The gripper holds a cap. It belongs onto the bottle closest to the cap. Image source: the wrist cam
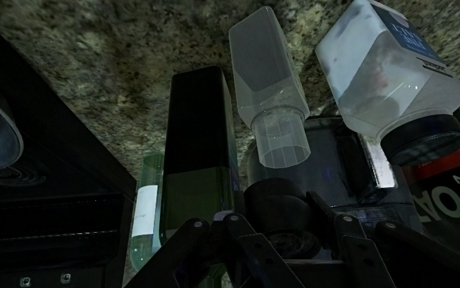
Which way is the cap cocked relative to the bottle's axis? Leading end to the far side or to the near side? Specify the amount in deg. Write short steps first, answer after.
If it were straight, the cap would be seen about 74° from end-on
It's seen about 51° from end-on
Its back end leans 74 - 51 = 23° to the near side, so its leading end points to the far side
Final answer: 23° to the far side

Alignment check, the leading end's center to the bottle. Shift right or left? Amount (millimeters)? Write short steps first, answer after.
Leading end at (272, 200), bottle at (284, 157)
Gap along the axis ≈ 33.2 mm
Pushed straight on, it lands at (265, 160)
Its miss has a component of 19.8 px left
Scale that way ≈ 1.24 px/mm
Offset = 19.8 / 1.24 = 16.0 mm
Final answer: 16.0 mm right
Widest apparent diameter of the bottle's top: 51 px
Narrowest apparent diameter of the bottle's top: 21 px
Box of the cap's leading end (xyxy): [240, 177, 303, 219]
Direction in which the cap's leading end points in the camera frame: [-0.01, -0.59, 0.81]
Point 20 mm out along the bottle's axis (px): (289, 180)
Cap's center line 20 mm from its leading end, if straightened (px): (276, 227)
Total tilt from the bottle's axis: 23°
